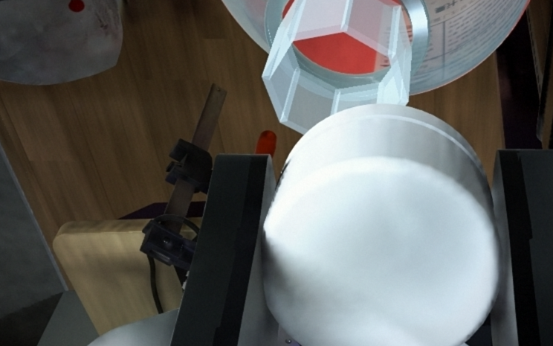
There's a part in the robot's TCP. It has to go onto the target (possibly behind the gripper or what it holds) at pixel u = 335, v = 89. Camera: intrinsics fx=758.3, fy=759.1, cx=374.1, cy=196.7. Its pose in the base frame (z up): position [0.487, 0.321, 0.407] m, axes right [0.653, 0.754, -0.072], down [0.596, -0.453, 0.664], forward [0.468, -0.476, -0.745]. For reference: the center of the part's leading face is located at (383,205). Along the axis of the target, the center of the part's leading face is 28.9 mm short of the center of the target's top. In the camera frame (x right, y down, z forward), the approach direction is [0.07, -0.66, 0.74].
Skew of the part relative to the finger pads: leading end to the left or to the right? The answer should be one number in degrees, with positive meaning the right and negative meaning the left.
1
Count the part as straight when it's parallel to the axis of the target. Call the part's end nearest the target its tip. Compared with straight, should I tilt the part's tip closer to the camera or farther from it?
Closer to the camera.
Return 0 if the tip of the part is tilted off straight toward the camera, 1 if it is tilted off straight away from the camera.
1
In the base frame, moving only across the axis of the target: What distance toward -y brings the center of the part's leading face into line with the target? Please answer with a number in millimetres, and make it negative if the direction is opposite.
7
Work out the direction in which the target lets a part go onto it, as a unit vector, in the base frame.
[0.00, 0.00, -1.00]
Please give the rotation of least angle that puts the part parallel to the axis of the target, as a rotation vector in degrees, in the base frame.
[12, 13, 0]
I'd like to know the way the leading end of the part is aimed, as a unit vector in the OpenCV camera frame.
[0.05, -0.41, 0.91]
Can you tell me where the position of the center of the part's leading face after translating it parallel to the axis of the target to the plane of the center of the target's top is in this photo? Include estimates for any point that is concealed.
(393,93)
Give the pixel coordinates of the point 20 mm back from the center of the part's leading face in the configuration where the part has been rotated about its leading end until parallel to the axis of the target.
(373,311)
